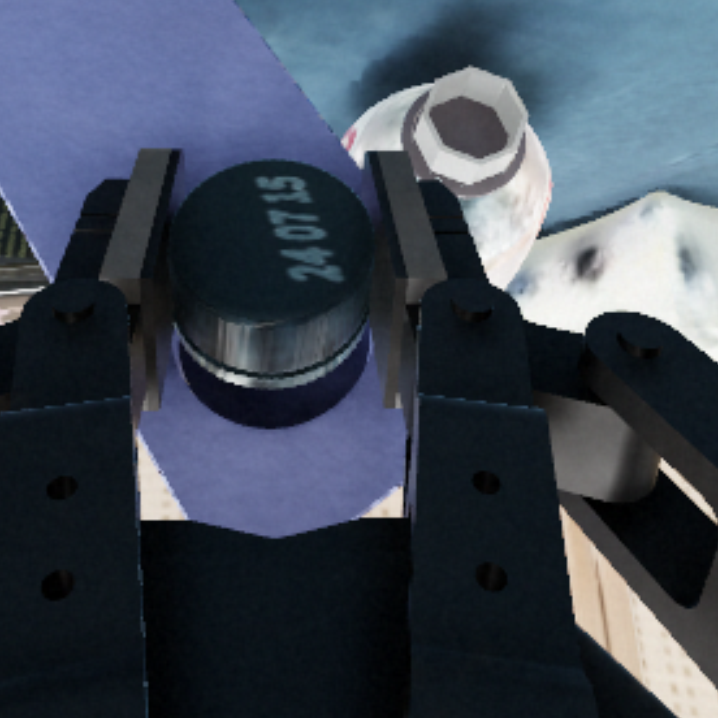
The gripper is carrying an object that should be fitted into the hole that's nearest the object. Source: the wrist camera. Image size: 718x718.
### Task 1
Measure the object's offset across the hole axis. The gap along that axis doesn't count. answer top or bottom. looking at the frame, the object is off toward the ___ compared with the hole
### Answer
top
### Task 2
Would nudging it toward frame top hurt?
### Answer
Yes
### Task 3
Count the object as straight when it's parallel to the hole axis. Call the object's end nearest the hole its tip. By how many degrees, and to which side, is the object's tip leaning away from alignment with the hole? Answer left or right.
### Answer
2.2 degrees, left
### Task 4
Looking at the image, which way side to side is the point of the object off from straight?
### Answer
Left
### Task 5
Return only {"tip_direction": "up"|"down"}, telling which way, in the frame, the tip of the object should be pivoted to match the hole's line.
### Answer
{"tip_direction": "up"}
